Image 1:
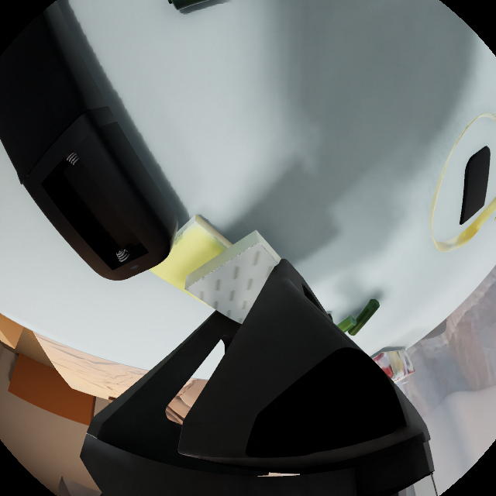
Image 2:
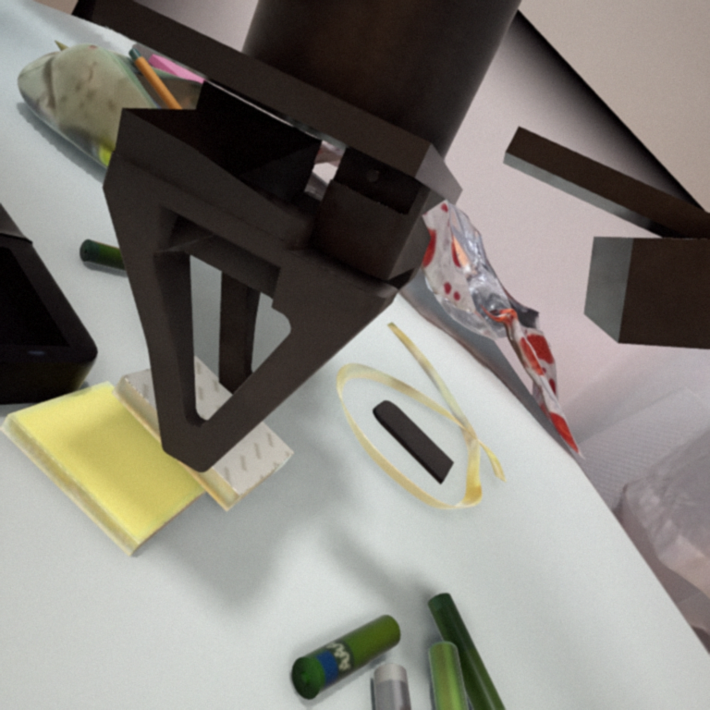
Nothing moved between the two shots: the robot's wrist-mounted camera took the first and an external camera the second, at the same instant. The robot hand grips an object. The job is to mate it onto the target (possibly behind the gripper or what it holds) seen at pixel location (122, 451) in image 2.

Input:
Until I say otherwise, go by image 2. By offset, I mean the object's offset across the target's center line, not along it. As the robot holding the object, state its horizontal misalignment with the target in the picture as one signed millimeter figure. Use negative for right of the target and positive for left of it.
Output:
-16.4 mm
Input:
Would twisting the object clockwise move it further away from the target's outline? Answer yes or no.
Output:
Yes
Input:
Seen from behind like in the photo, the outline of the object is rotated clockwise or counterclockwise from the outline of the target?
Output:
clockwise
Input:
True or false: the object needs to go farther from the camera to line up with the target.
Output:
False
